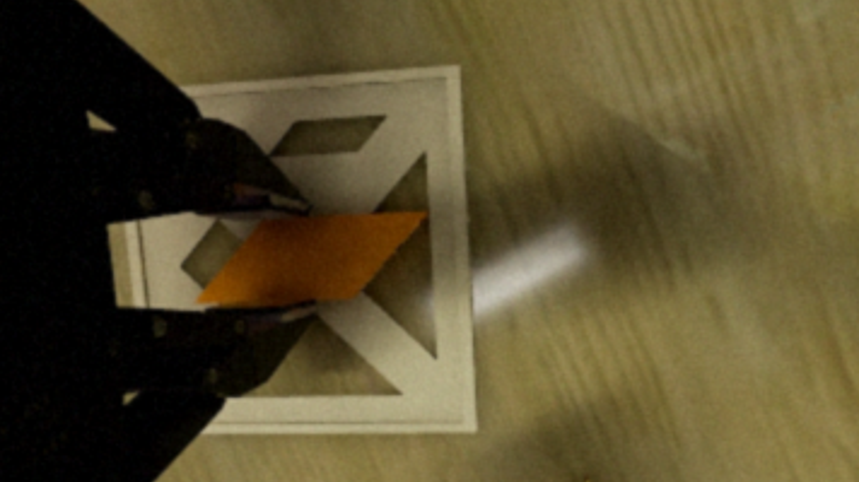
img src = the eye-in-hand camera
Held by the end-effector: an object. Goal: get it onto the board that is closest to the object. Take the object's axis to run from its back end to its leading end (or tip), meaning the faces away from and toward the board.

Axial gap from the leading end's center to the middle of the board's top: 3.0 mm
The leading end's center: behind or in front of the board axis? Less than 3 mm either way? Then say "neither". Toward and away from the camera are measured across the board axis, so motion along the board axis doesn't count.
In front
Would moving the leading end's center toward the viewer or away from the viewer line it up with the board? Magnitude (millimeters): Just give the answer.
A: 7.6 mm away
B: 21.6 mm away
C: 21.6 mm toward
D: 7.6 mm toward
A
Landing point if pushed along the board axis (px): (314, 258)
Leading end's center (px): (310, 258)
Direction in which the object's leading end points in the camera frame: [0.08, -0.10, 0.99]
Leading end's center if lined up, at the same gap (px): (291, 262)
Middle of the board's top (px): (295, 261)
